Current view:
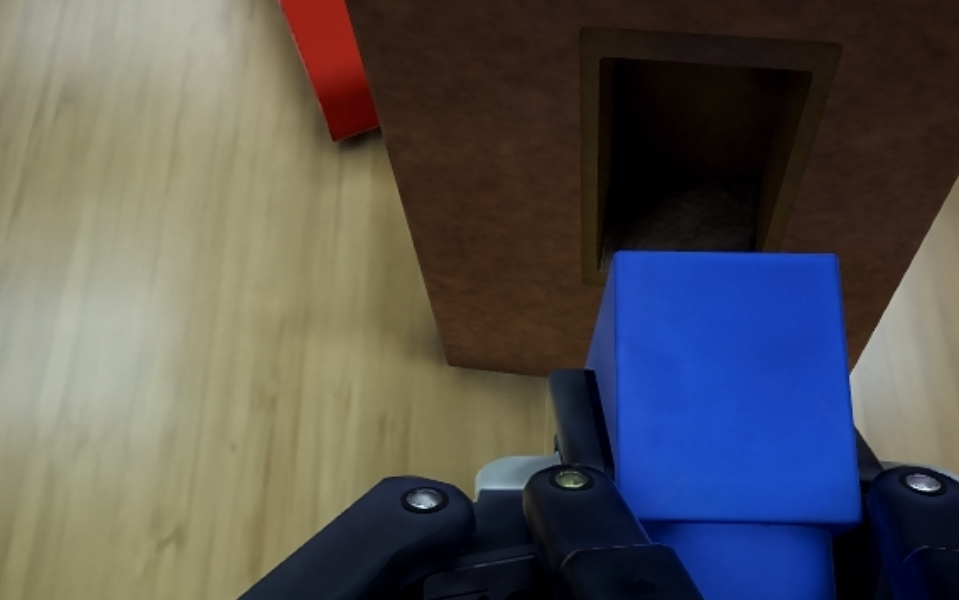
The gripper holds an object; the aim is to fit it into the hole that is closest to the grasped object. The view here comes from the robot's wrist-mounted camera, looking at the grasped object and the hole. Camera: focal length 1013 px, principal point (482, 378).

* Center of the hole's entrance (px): (686, 188)
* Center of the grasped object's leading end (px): (686, 332)
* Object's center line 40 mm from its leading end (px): (696, 572)
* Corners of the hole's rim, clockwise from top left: (599, 56), (814, 71), (752, 287), (596, 271)
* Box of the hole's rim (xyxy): [596, 56, 814, 287]
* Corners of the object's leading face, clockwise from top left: (614, 249), (840, 252), (737, 391), (579, 388)
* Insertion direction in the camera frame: [0.17, -0.90, 0.41]
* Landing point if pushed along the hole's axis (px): (701, 187)

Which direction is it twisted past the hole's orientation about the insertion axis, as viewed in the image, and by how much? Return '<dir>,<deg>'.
clockwise,5

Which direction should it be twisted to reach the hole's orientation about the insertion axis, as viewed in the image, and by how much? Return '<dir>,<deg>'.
counterclockwise,5

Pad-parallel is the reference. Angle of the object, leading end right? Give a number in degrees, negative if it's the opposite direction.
0

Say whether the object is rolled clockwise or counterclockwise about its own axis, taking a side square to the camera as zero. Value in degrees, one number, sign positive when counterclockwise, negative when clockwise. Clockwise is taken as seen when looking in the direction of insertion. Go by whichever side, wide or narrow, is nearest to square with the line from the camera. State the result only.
-11

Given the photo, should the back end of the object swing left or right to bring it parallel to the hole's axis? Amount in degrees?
Left, 8 deg

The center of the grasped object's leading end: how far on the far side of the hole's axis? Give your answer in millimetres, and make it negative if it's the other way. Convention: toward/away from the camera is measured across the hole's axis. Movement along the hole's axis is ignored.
-0.7

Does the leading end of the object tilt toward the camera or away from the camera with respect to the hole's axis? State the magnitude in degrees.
Toward, 7 deg

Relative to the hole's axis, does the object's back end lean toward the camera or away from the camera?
Away

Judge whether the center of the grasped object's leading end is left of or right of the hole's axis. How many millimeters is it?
Right, 2.7 mm
